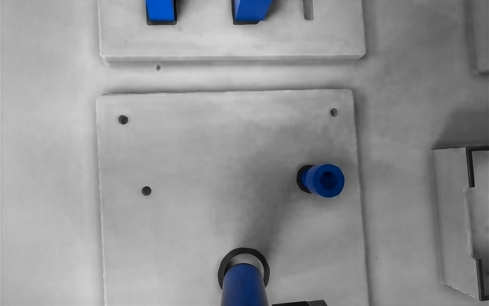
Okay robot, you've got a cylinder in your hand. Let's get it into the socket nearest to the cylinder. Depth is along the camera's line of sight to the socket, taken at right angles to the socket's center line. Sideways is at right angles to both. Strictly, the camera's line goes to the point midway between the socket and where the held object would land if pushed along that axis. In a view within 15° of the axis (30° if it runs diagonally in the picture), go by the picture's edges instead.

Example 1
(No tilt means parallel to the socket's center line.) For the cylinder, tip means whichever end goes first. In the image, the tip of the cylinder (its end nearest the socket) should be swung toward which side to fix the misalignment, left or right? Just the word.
left
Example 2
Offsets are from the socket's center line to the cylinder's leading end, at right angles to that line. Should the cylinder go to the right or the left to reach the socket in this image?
The right
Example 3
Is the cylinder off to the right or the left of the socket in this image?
The left
